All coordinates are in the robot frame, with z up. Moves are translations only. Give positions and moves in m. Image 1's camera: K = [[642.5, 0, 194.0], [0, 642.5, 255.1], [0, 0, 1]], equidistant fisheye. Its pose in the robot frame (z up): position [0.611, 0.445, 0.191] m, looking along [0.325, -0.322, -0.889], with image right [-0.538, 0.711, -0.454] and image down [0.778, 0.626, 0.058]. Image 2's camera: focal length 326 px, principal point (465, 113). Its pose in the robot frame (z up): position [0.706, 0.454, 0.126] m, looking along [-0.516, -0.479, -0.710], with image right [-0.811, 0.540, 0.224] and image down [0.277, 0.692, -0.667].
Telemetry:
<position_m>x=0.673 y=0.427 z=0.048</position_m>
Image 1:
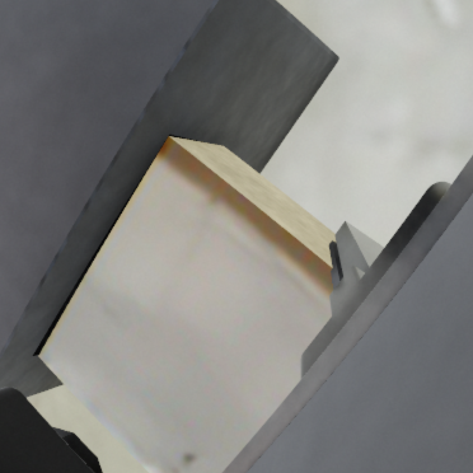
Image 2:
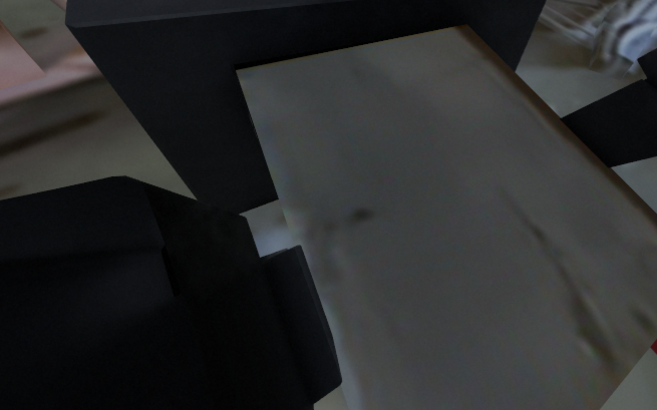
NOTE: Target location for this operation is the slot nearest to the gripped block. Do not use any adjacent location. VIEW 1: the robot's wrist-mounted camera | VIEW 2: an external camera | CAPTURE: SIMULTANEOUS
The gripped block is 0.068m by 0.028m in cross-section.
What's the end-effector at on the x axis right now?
0.673 m
